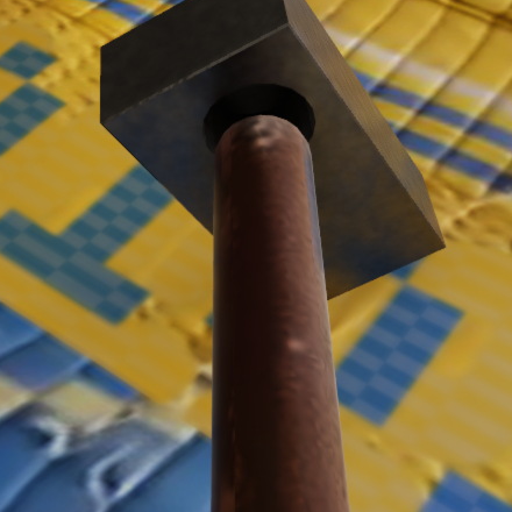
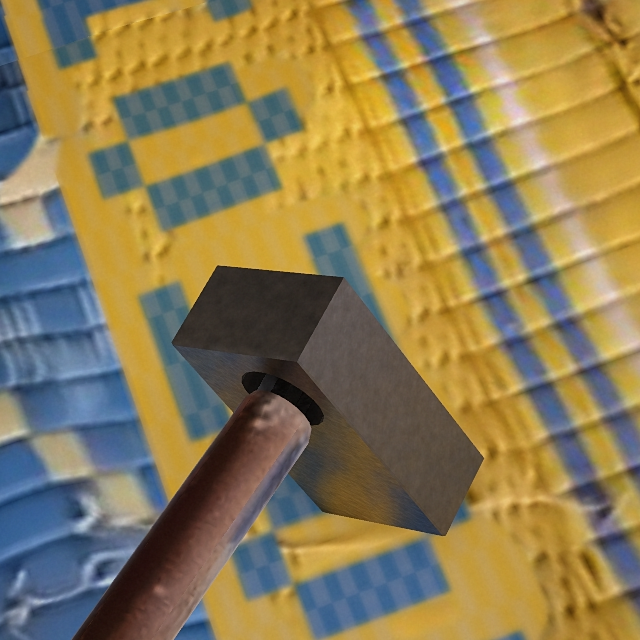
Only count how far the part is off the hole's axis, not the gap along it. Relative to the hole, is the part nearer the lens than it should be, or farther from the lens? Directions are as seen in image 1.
Farther
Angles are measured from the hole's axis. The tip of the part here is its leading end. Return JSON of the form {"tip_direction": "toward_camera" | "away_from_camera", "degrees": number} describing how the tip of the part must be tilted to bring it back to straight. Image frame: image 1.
{"tip_direction": "toward_camera", "degrees": 4}
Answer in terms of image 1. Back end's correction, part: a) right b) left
a
